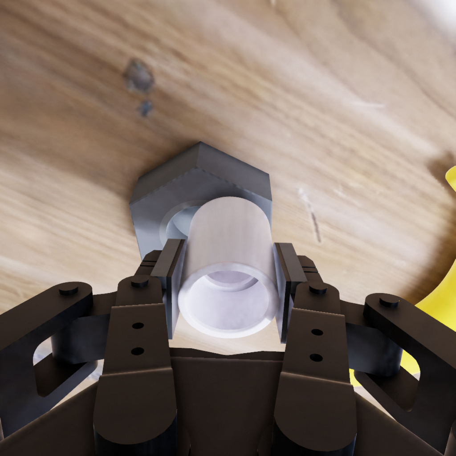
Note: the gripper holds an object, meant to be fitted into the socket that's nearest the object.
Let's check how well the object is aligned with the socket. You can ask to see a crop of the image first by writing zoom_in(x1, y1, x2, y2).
zoom_in(130, 90, 380, 340)
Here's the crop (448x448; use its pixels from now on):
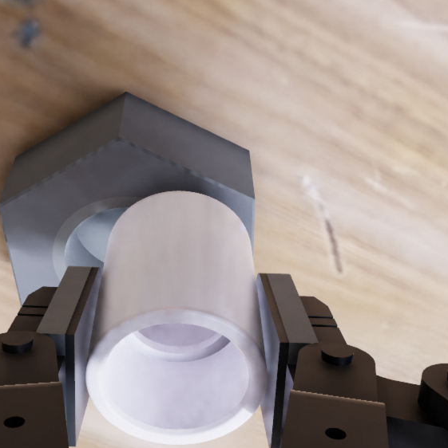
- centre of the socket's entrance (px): [131, 261]
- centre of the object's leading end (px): [179, 253]
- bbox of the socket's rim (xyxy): [64, 207, 197, 310]
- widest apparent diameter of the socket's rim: 133 px
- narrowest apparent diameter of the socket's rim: 102 px
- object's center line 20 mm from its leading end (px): [178, 304]
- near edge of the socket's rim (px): [133, 207]
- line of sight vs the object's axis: 33°
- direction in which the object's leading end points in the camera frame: [0.02, -0.54, 0.84]
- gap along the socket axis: 14.0 mm
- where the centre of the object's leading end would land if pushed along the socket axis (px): [180, 218]
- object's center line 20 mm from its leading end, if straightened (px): [177, 311]

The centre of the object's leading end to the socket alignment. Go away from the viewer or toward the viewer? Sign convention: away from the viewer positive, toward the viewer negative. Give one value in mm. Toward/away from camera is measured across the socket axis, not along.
15.2

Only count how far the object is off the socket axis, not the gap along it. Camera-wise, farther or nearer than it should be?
Nearer

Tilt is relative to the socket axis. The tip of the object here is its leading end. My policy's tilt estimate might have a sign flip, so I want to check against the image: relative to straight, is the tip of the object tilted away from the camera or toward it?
The tip is tilted away from the camera.
